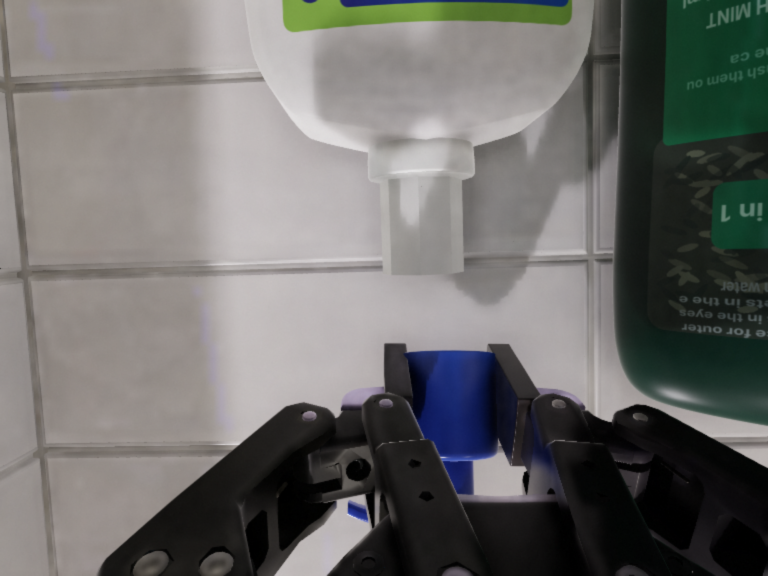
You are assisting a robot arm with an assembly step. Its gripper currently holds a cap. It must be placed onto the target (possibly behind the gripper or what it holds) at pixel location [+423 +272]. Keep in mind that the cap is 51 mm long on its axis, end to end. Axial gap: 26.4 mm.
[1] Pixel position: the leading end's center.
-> [447, 353]
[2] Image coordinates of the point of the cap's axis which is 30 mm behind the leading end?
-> [449, 451]
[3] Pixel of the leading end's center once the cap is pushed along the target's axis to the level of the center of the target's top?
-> [445, 271]
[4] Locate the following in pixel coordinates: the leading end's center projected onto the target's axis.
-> [425, 355]
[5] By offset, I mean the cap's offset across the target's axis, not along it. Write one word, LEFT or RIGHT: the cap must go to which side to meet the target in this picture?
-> LEFT
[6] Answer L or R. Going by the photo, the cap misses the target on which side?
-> R
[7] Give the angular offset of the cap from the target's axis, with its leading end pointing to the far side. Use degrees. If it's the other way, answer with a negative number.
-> +16
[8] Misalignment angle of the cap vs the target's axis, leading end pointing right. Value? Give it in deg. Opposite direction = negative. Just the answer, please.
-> 0
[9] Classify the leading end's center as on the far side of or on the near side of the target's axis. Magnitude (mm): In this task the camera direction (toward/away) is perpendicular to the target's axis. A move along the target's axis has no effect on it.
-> Can't tell exactly from this view: somewhere between 11.0 mm to the near side and 9.0 mm to the far side. I'd look again from closer, or from another side.
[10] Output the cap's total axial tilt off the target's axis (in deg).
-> 16°
